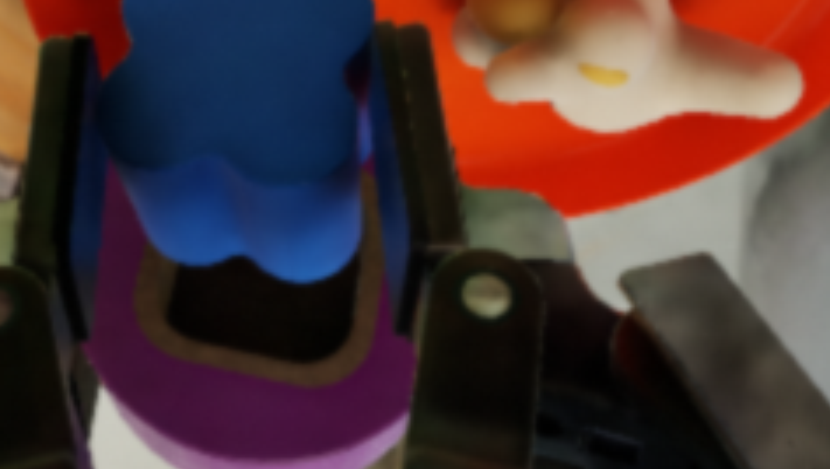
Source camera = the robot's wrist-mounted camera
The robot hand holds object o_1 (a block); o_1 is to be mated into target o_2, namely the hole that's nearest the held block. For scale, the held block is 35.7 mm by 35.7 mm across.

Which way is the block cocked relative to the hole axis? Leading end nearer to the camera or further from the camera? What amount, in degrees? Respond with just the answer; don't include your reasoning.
0°

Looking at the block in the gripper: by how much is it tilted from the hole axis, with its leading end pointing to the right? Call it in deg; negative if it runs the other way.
4

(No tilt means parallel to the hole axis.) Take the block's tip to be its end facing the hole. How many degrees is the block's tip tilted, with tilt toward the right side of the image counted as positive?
4°

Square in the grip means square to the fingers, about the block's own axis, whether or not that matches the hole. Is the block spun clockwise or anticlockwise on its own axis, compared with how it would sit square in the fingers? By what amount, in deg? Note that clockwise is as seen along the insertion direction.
12° clockwise

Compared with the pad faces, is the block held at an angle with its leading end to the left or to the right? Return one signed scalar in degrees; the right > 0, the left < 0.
3

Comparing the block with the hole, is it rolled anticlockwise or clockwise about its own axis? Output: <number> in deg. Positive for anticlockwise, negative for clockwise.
1

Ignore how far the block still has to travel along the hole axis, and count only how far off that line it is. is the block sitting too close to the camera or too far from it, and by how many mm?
too far from the camera, 3.6 mm

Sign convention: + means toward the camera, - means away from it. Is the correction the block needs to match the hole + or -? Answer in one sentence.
The correction is +.

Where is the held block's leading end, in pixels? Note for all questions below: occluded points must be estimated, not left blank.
(258, 171)

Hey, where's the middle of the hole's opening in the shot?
(263, 255)

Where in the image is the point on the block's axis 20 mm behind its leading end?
(247, 119)

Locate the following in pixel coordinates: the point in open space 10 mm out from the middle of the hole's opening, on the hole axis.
(262, 238)

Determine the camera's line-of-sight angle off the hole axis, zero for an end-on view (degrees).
19

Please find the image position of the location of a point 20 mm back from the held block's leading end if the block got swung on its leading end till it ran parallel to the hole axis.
(258, 120)

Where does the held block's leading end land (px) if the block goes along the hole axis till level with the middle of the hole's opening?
(259, 237)
